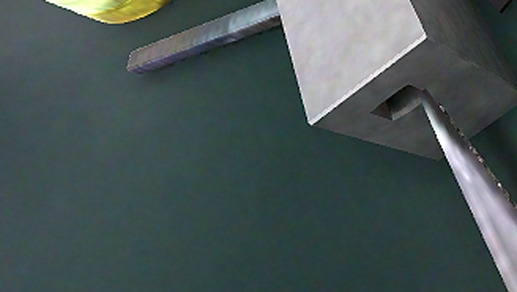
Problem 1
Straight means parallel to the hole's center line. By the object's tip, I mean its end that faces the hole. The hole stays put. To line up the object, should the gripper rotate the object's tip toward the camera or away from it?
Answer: Rotate the tip 6° toward the camera.

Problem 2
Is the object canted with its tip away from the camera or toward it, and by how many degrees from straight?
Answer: Tip away from the camera, 6°

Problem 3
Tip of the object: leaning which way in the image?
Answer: Left

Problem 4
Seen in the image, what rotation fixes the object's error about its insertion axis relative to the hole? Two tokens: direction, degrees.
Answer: anticlockwise 12

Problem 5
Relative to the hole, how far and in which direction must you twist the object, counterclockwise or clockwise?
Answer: Twist it 12° counterclockwise.

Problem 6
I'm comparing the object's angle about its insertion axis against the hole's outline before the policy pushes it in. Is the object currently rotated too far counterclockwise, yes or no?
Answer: No.

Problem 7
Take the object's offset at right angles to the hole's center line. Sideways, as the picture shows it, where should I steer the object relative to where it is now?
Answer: Further left

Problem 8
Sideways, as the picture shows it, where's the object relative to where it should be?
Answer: Too far right
